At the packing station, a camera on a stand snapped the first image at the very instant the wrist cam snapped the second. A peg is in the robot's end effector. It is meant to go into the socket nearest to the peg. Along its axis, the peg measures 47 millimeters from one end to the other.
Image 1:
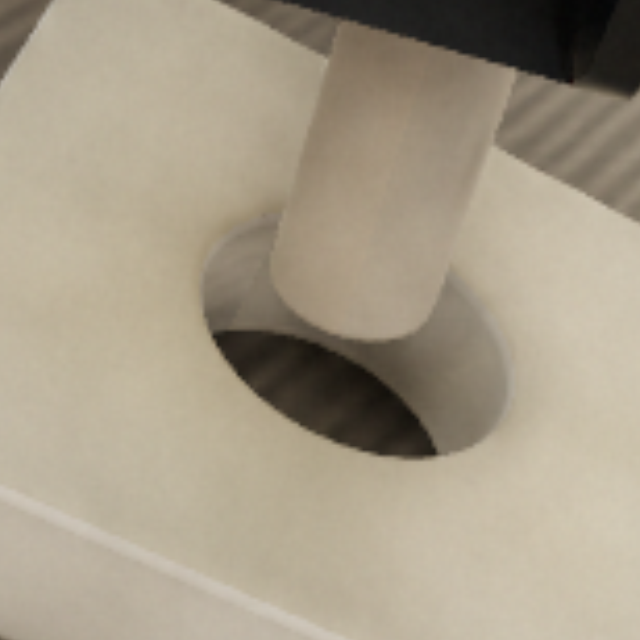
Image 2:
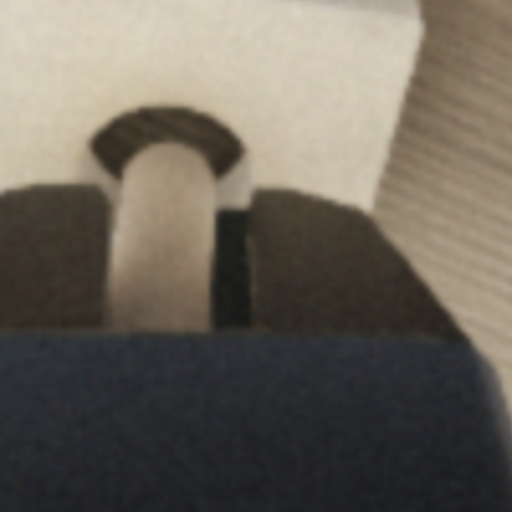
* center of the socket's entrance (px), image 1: (364,328)
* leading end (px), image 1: (350,289)
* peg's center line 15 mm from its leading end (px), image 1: (420,76)
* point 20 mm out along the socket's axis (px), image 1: (513,66)
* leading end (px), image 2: (168,180)
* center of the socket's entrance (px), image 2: (165,181)
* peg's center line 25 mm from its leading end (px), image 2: (163,314)
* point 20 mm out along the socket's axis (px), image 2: (158,310)
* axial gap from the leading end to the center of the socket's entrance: 2 mm
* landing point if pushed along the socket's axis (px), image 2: (168,168)
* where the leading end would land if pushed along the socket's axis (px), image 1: (337,314)

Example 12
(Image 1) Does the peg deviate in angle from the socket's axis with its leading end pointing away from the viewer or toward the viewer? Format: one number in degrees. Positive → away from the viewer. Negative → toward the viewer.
1

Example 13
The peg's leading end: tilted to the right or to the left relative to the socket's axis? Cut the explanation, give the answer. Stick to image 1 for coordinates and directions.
right

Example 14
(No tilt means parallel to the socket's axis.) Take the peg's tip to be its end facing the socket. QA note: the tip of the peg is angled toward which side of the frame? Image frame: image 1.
Right

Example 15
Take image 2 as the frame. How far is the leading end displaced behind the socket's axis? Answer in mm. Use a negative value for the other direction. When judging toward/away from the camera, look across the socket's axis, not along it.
-2

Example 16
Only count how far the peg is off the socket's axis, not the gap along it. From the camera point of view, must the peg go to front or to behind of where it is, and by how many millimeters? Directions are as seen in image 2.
To behind, 2 mm

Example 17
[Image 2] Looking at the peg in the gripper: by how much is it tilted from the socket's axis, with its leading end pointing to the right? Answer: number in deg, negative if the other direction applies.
0
